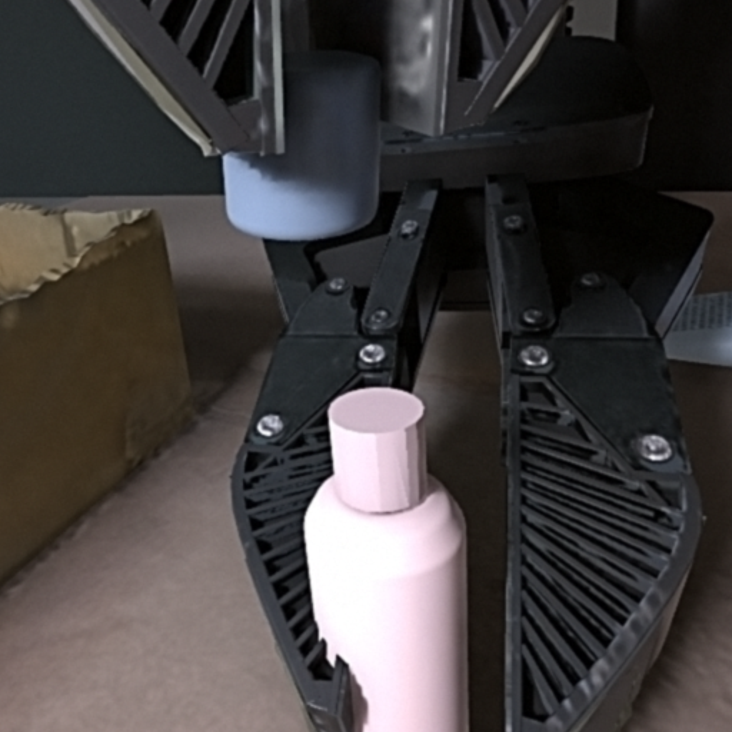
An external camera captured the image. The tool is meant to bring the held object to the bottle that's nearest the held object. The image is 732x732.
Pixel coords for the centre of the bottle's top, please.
(375, 408)
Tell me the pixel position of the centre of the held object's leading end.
(301, 216)
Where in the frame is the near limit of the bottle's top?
(379, 433)
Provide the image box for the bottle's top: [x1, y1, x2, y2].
[328, 387, 423, 433]
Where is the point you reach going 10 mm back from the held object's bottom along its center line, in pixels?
(299, 116)
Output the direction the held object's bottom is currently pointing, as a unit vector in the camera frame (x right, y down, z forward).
[0.07, 0.87, 0.48]
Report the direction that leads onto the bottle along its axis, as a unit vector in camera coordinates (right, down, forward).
[0.14, 0.92, 0.37]
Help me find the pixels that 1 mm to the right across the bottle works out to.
8.3
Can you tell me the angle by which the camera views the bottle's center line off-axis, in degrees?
61
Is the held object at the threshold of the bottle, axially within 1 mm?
No
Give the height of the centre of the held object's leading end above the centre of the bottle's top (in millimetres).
26.2
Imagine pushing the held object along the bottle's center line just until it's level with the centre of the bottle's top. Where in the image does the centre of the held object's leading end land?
(322, 437)
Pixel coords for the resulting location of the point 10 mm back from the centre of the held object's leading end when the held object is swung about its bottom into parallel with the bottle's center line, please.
(291, 115)
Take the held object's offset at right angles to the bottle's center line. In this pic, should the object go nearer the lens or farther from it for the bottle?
Farther
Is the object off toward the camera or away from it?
toward
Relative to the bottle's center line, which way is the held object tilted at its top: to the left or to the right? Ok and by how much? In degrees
4° right
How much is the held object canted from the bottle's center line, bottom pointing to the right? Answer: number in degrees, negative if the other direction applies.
-4
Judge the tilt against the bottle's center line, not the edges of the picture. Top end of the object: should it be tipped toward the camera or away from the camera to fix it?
away
